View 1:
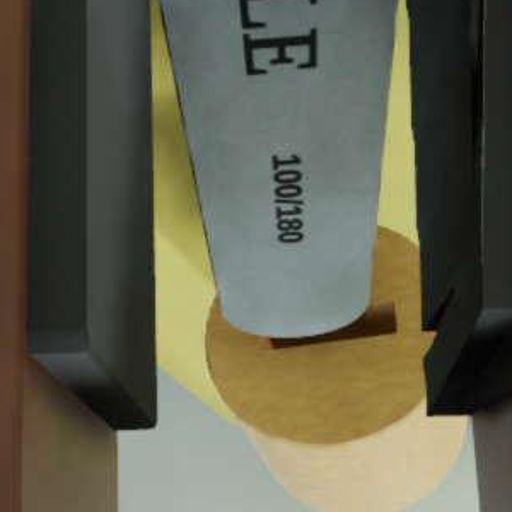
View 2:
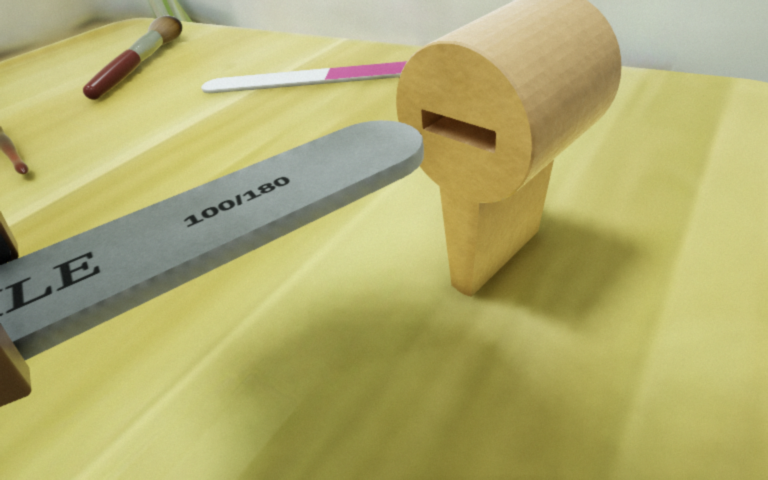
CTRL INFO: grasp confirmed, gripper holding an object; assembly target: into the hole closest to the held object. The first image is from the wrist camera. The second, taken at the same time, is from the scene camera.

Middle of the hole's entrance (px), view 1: (326, 326)
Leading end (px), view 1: (295, 326)
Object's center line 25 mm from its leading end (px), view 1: (290, 239)
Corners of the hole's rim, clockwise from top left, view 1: (258, 320), (394, 301), (397, 333), (260, 351)
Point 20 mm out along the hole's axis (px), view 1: (304, 265)
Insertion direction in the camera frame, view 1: [0.24, 0.41, 0.88]
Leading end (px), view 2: (412, 133)
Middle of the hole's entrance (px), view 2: (456, 130)
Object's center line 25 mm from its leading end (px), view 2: (302, 181)
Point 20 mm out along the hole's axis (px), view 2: (397, 170)
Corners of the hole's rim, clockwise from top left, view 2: (421, 108), (496, 131), (495, 153), (422, 129)
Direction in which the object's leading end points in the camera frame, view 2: [0.81, -0.44, 0.39]
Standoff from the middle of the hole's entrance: 16.8 mm
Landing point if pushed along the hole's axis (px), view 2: (464, 101)
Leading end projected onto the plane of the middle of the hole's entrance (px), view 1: (315, 373)
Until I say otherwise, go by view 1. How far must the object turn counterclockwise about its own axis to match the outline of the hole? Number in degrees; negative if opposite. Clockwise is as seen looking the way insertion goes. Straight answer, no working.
0
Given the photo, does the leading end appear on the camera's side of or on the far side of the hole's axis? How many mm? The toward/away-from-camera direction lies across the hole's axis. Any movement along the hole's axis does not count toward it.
6.8 mm to the camera's side
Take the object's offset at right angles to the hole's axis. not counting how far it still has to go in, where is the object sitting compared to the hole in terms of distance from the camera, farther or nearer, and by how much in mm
nearer, 6.8 mm
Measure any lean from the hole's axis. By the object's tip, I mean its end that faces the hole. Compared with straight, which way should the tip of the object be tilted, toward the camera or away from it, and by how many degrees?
Toward the camera, 4°
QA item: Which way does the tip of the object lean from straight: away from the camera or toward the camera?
The tip leans 4° away from the camera.
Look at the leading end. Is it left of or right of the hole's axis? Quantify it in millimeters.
4.3 mm left
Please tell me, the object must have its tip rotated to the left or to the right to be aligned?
To the right.
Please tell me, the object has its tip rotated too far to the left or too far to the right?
Too far to the left.
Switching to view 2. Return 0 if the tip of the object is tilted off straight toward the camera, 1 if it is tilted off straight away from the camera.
0
